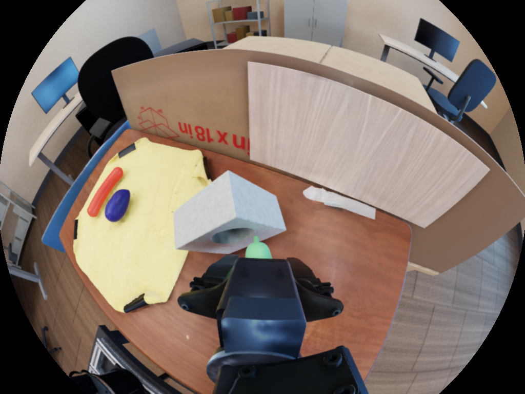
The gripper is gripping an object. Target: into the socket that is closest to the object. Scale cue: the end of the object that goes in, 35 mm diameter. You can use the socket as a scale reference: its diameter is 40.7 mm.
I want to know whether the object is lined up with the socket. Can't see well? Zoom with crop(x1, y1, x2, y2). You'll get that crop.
crop(170, 170, 310, 310)
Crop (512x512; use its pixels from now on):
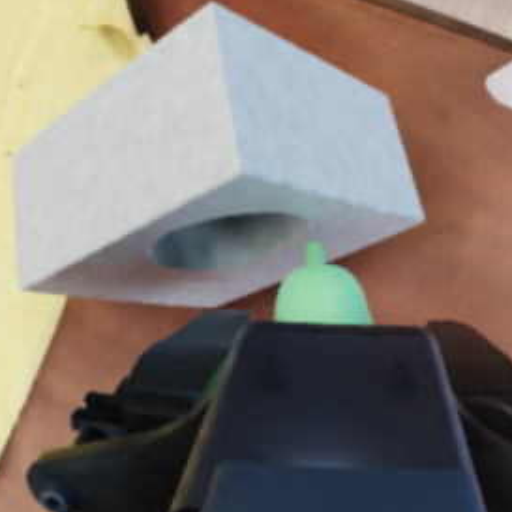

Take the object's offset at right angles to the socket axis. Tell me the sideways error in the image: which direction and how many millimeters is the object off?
Right, 19.7 mm

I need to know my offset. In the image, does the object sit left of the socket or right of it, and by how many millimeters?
Right of it, 19.7 mm

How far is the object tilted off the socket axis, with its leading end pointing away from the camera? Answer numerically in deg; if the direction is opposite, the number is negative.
+1

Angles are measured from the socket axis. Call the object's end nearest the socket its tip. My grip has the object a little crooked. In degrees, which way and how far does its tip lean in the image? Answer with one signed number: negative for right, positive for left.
-7°

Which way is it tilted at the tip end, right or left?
right

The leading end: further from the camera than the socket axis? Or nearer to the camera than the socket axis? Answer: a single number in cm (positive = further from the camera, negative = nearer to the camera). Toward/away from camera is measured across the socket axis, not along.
+0.13
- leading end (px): x=313, y=243
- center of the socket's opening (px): x=231, y=243
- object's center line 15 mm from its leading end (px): x=319, y=302
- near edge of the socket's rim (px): x=220, y=217
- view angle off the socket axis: 73°
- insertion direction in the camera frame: [-0.23, -0.85, 0.46]
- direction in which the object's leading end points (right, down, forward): [-0.11, -0.86, 0.50]
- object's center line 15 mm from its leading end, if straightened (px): x=327, y=301
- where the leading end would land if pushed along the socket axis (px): x=310, y=229
